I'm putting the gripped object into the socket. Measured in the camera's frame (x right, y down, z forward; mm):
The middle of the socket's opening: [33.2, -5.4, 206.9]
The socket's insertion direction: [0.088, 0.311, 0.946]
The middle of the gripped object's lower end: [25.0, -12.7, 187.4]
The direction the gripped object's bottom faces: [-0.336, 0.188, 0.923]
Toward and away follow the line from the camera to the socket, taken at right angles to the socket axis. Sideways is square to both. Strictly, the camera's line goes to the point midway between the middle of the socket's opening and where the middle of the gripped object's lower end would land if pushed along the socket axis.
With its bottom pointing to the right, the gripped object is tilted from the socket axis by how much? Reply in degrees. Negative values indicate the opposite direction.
-25

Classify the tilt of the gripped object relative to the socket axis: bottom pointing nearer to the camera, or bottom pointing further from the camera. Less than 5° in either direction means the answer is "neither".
neither

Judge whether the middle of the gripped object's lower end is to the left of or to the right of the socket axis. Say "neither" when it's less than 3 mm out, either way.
Left
